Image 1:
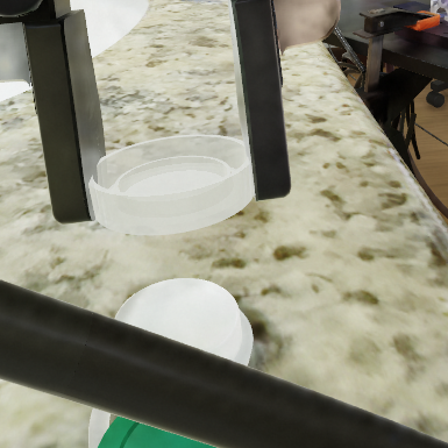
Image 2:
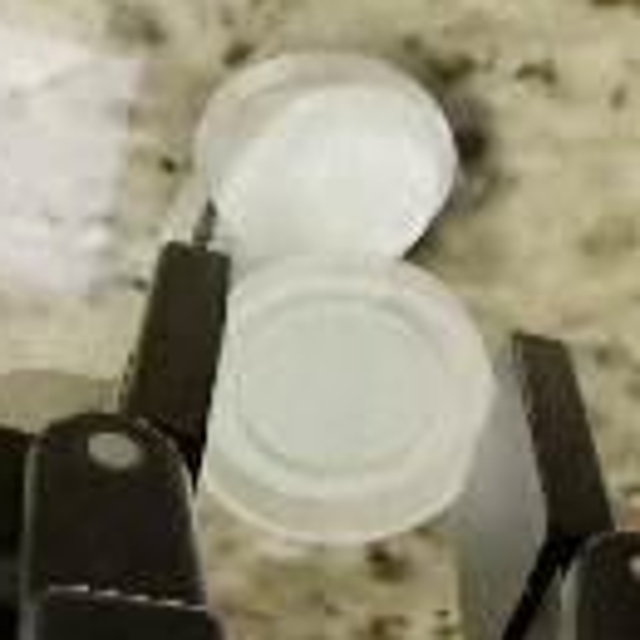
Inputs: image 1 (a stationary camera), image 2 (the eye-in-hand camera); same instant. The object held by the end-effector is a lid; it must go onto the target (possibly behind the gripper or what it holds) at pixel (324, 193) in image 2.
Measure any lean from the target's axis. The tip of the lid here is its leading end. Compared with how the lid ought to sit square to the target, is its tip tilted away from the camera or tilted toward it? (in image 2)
Away from the camera

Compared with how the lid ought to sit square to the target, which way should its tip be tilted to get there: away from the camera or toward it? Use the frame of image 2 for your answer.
Toward it

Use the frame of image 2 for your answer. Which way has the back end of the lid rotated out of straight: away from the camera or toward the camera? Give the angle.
Toward the camera, 10°

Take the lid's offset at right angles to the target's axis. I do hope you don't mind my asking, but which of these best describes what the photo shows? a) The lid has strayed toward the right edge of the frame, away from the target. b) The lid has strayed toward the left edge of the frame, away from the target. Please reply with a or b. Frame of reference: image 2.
a

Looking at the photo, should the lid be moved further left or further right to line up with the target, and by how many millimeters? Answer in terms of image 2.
Further left, 1.7 mm

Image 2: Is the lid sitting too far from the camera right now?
Yes

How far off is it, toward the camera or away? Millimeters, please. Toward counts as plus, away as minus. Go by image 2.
-2.7 mm
